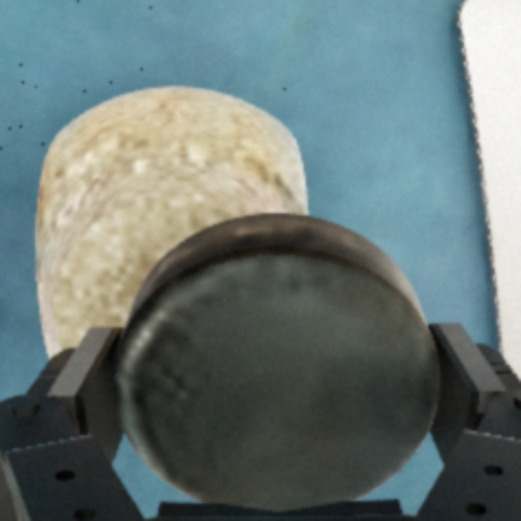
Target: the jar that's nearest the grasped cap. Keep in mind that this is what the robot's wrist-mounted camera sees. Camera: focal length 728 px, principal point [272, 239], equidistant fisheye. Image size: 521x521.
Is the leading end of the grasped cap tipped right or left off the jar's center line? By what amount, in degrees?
7° right
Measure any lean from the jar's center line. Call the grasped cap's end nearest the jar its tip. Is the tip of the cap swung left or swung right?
It's swung right.
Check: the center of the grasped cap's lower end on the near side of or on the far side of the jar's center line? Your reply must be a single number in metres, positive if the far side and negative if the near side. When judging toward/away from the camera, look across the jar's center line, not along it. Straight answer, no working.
0.0076
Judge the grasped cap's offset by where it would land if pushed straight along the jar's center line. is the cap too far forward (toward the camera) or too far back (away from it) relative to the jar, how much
too far back, 7.6 mm
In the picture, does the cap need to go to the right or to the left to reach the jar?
It needs to go to the left.
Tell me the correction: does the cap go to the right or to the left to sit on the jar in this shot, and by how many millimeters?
To the left, 22.2 millimeters
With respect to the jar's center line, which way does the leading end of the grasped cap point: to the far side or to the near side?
near side
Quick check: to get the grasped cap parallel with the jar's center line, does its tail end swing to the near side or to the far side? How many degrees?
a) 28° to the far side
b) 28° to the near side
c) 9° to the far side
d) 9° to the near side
d
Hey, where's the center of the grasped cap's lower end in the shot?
[276, 352]
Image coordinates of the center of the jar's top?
[171, 316]
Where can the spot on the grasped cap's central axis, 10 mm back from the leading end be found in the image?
[276, 378]
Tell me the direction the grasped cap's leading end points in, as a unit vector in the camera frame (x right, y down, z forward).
[0.00, -0.40, 0.92]
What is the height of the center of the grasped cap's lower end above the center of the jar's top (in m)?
0.0098
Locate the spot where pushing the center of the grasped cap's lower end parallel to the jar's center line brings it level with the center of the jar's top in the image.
[271, 336]
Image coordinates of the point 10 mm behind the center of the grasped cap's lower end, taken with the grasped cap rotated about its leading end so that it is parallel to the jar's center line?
[281, 371]
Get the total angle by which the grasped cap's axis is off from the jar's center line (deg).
12
